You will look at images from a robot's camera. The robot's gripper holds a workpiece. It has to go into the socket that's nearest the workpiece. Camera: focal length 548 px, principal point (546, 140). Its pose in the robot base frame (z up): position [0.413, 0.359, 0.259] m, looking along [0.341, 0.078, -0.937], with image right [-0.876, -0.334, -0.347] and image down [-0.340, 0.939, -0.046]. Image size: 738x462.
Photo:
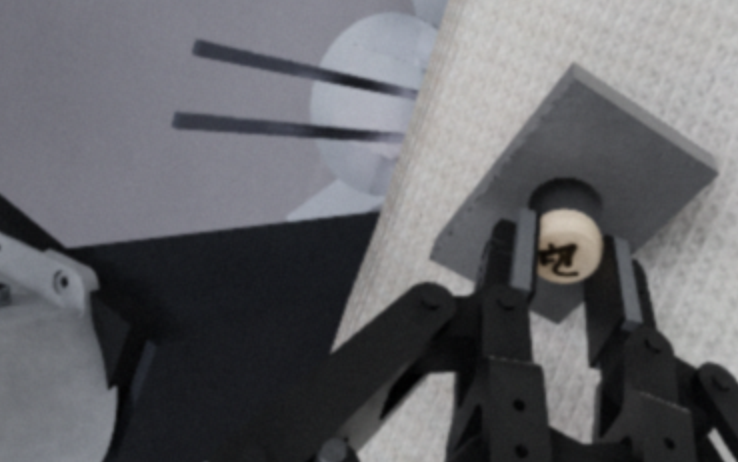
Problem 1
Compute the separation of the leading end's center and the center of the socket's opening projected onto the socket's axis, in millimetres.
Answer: 11.5 mm

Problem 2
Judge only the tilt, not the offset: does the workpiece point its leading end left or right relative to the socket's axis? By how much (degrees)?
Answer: Left, 1.5°

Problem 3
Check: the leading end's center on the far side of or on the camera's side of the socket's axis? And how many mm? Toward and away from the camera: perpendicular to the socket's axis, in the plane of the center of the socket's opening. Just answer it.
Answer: Far side, 2.6 mm

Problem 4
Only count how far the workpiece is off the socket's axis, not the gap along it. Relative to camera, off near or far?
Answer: Far

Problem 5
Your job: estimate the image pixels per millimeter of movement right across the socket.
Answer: 2.8

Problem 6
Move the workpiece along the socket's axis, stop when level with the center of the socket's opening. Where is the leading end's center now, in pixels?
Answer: (564, 213)

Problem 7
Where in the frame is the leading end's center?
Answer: (564, 235)

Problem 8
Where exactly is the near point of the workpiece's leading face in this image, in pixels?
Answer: (564, 207)

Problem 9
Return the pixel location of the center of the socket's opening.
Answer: (565, 208)

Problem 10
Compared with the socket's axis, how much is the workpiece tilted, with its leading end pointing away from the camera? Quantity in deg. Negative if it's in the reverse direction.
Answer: 0.8

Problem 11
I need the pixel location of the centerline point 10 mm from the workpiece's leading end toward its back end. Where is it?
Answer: (564, 255)

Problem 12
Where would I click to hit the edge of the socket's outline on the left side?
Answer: (528, 207)

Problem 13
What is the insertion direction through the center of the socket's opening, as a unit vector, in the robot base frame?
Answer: [0.43, -0.43, -0.79]

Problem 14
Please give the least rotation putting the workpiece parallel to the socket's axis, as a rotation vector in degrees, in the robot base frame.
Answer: [-1, 1, -1]

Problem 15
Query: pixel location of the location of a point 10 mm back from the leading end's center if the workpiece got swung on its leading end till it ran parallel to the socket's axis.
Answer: (563, 256)

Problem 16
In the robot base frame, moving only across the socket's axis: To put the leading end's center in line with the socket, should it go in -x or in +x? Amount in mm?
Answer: 0.0 mm

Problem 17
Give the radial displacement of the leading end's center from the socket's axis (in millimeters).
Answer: 2.7 mm
